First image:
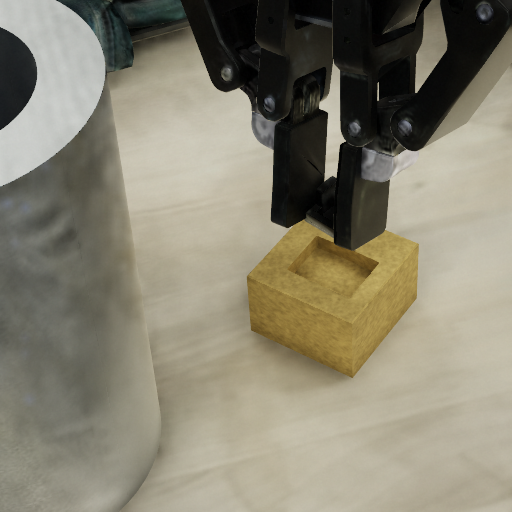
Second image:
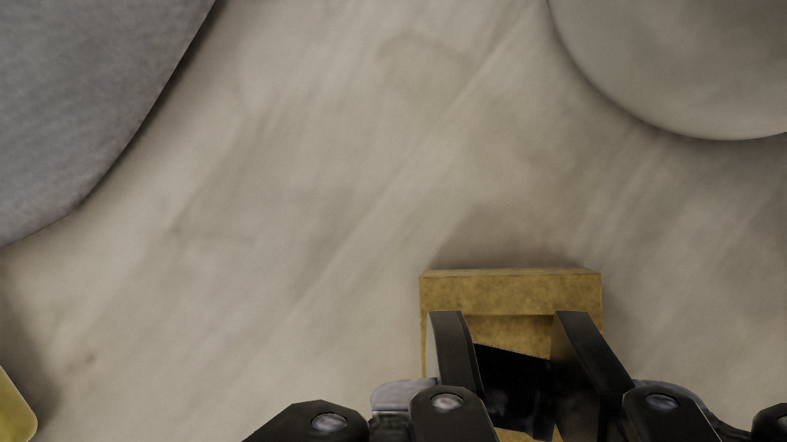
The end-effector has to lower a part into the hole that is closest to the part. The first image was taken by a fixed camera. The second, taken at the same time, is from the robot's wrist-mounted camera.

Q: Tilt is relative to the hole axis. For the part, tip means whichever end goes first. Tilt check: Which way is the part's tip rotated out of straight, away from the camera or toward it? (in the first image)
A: The tip is rotated 3° toward the camera.

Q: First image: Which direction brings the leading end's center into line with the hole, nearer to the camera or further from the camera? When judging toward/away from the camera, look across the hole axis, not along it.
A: nearer

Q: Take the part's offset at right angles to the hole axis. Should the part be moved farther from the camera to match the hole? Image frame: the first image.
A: No

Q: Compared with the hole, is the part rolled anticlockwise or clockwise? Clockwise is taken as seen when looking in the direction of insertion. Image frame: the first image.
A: clockwise

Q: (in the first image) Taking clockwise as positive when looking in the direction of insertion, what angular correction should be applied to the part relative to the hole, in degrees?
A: -13°

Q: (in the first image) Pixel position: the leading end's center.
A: (343, 221)

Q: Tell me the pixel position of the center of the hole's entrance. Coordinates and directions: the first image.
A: (332, 266)

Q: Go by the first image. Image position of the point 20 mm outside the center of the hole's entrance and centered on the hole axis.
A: (331, 225)

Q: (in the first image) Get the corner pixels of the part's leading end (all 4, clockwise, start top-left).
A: (303, 221), (337, 195), (384, 221), (349, 248)

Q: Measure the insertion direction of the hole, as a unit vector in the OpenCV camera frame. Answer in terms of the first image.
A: [0.05, 0.71, 0.70]

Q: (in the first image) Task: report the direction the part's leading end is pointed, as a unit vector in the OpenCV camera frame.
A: [0.17, 0.74, 0.65]

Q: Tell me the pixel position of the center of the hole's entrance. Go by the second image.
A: (504, 356)

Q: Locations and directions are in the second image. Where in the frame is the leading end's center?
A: (496, 386)

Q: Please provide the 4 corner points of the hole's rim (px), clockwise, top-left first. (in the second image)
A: (447, 315), (558, 312), (561, 398), (450, 400)

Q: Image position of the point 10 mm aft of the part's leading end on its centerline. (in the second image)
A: (504, 395)

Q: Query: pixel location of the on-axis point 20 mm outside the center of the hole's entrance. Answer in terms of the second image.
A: (509, 372)

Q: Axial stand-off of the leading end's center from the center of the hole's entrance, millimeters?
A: 21 mm

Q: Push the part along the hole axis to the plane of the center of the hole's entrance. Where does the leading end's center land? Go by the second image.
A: (492, 368)

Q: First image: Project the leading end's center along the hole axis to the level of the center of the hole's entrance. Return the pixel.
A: (344, 264)

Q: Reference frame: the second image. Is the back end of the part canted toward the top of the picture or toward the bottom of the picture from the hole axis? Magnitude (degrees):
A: up, 1°

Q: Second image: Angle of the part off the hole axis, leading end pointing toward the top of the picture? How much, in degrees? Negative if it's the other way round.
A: -1

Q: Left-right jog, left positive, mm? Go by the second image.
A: -3 mm

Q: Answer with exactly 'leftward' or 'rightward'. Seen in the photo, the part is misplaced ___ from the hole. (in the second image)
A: leftward
